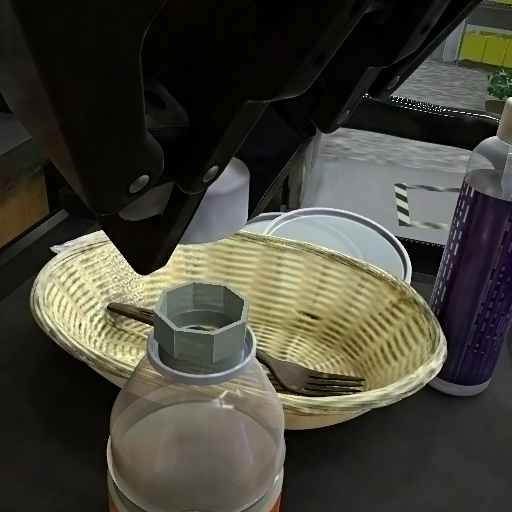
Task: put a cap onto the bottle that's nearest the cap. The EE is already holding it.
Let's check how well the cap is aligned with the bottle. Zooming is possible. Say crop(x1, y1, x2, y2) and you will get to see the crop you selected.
crop(100, 140, 310, 350)
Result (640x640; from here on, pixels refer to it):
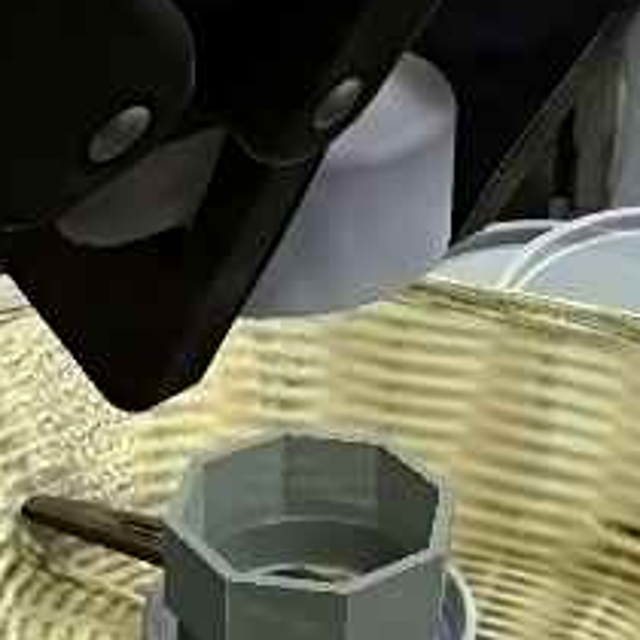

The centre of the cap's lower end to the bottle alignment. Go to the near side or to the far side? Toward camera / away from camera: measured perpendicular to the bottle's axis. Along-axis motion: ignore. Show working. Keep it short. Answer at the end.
Bottom at (260, 226), bottle at (312, 503)
Gap along the axis ≈ 28.4 mm
Pushed straight on, it lands at (259, 487)
Its miss has a component of 15.3 px to the far side
Scale that way ≈ 5.92 px/mm
Offset = 15.3 / 5.92 = 2.6 mm
Final answer: Near side

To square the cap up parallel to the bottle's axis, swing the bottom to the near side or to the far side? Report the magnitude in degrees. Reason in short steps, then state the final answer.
If it were straight, the cap would be seen about 64° from end-on
It's seen about 64° from end-on
Its top leans 64 - 64 = 0°
Final answer: 0°

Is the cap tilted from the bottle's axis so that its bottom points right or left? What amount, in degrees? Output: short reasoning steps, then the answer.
Bottom at (260, 226)
10 mm back along its center line: (260, 123)
If it were straight, that would be at (261, 122)
The difference has a component of 0.6 px left
At about 11.65 px/mm, that's 0.6 / 11.65 = 0.1 mm
Its top leans asin(0.1 / 10) = 1° that way, so its bottom points right
Final answer: 1° right
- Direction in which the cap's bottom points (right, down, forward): [-0.06, 0.86, 0.51]
